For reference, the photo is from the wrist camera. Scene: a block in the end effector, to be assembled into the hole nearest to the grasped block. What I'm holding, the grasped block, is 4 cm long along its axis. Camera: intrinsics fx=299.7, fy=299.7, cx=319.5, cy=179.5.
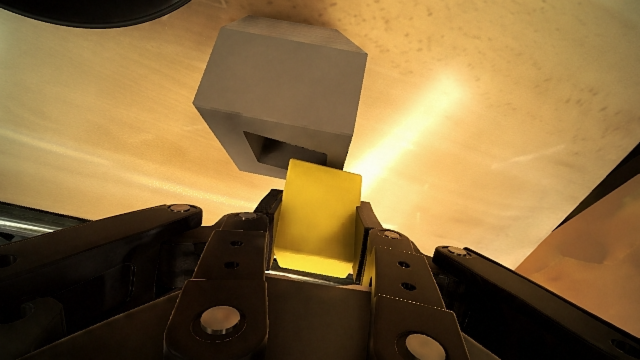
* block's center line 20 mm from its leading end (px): (319, 221)
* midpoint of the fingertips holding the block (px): (319, 212)
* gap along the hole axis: 5 mm
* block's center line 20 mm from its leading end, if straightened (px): (316, 223)
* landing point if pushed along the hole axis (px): (326, 173)
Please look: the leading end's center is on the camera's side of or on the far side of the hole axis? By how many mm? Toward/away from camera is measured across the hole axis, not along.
9 mm to the far side
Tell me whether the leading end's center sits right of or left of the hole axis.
right
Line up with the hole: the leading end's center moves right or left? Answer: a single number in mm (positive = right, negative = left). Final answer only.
-19
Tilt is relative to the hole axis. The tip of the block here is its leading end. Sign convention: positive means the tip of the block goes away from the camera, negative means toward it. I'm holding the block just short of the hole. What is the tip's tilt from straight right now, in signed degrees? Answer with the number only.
10
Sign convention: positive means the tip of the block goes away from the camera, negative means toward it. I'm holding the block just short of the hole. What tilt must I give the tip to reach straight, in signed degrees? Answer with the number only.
-10
